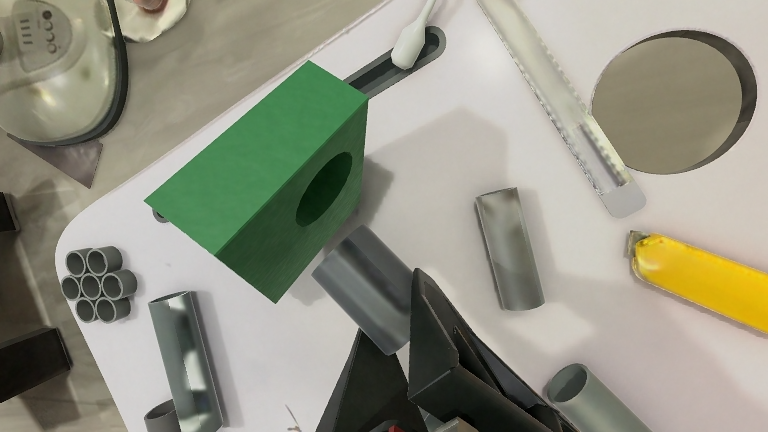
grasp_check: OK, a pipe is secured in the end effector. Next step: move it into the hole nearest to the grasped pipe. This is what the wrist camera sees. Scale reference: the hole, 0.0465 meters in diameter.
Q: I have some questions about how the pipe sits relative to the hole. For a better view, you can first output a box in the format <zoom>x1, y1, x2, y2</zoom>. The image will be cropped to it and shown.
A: <zoom>210, 142, 500, 432</zoom>
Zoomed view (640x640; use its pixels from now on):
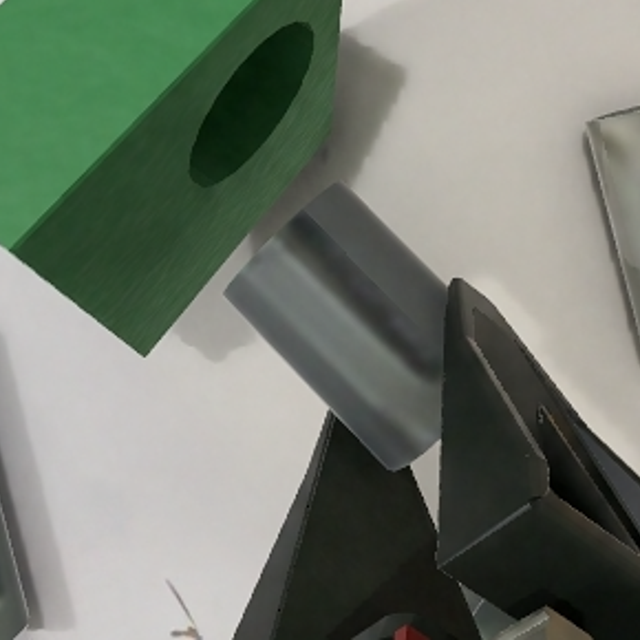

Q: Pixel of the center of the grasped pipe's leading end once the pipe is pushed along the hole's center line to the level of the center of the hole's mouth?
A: [216, 189]

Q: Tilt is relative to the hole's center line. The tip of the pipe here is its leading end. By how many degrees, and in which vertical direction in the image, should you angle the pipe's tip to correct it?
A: 10° down

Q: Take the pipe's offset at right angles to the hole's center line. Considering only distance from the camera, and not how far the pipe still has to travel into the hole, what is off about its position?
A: It is too far from the camera

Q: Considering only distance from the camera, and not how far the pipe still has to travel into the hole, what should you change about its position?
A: Move it closer to the camera

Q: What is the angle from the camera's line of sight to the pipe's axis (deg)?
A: 84

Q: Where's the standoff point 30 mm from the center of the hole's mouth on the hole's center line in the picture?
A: [357, 176]

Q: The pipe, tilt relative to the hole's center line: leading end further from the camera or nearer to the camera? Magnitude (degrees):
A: 5 degrees nearer

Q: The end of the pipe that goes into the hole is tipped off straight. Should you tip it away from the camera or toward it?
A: away

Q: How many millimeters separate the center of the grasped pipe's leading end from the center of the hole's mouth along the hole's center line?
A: 21.6 mm

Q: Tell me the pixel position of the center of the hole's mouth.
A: [255, 106]

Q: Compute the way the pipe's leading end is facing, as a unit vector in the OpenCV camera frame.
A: [-0.71, -0.70, 0.08]

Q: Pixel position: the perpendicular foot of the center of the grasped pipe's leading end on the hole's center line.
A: [328, 156]

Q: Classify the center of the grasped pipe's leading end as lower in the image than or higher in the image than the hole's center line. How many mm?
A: 22.1 mm lower

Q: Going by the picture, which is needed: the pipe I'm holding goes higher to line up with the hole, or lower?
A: higher

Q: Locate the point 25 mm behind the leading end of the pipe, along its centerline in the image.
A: [355, 310]
